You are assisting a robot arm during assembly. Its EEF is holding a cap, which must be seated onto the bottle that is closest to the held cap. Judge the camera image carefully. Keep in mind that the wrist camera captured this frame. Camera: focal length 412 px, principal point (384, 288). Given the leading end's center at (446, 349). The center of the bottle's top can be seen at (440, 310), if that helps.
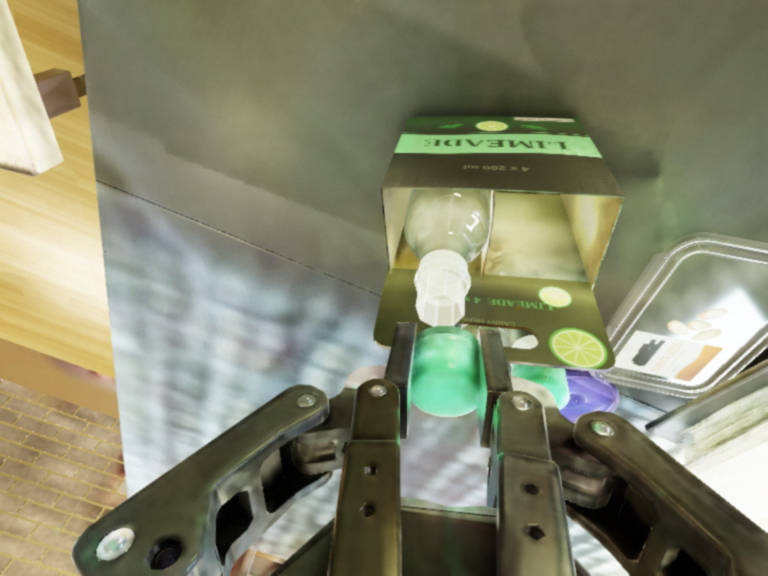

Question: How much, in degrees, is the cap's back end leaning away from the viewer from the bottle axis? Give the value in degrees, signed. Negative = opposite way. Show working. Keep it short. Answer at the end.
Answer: If it were straight, the cap would be seen about 48° from end-on
It's seen about 47° from end-on
Its back end leans 48 - 47 = 1° toward the viewer, so its leading end points away from the viewer
So: -1
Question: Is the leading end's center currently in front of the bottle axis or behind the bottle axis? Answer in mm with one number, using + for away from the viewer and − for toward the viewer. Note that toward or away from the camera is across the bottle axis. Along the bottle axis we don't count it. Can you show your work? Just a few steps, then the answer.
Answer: Leading end at (446, 349), bottle at (440, 310)
Gap along the axis ≈ 26.8 mm
Pushed straight on, it lands at (448, 301)
Its miss has a component of 9.8 px toward the viewer
Scale that way ≈ 1.74 px/mm
Offset = 9.8 / 1.74 = 5.6 mm
So: -5.6
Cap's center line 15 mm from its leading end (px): (444, 382)
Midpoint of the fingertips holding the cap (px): (445, 347)
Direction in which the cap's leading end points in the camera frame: [0.15, -0.62, 0.77]
